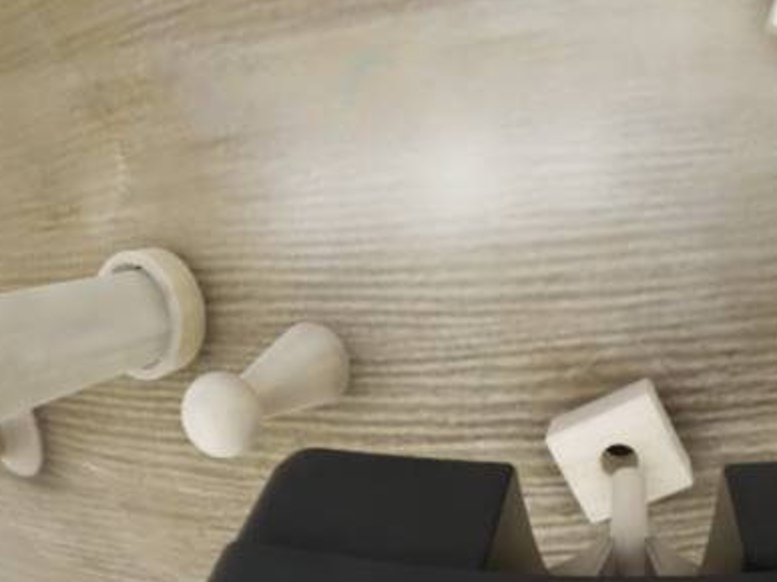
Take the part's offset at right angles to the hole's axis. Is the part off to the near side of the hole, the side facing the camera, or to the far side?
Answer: far
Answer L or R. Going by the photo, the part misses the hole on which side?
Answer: R
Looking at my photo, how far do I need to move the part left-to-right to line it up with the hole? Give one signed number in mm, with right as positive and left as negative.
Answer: -2.6 mm
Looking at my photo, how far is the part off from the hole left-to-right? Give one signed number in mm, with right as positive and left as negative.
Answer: +2.6 mm
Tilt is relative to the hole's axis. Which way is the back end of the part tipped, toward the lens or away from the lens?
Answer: Away from the lens
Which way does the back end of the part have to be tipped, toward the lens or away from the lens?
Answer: Toward the lens
